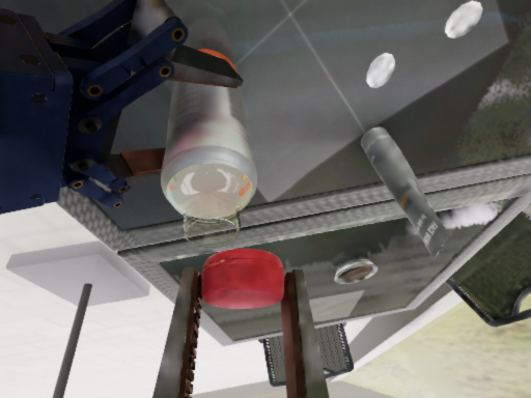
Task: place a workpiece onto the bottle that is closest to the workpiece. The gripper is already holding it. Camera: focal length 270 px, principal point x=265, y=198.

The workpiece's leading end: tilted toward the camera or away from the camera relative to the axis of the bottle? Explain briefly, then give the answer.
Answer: Leading end at x=243, y=262
10 mm back along its center line: x=243, y=283
If it were straight, that would be at x=245, y=282
The difference has a component of 0.8 px away from the camera
At about 0.85 px/mm, that's 0.8 / 0.85 = 0.9 mm
Its tail end leans asin(0.9 / 10) = 5° that way, so its leading end points toward the camera
Final answer: toward

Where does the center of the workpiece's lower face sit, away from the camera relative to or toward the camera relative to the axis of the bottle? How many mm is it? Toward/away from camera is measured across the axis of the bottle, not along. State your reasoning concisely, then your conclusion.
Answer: Leading end at x=243, y=262, bottle at x=212, y=233
Gap along the axis ≈ 21.3 mm
Pushed straight on, it lands at x=239, y=227
Its miss has a component of 4.0 px toward the camera
Scale that way ≈ 1.01 px/mm
Offset = 4.0 / 1.01 = 4.0 mm
Final answer: toward, 4.0 mm

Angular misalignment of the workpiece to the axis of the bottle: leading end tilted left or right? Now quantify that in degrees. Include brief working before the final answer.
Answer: Leading end at x=243, y=262
10 mm back along its center line: x=243, y=283
If it were straight, that would be at x=245, y=282
The difference has a component of 2.4 px left
At about 2.13 px/mm, that's 2.4 / 2.13 = 1.1 mm
Its tail end leans asin(1.1 / 10) = 6° that way, so its leading end points right
Final answer: right, 6 deg
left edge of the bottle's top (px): x=184, y=236
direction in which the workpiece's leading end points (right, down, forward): [-0.03, -0.82, 0.57]
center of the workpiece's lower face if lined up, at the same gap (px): x=213, y=269
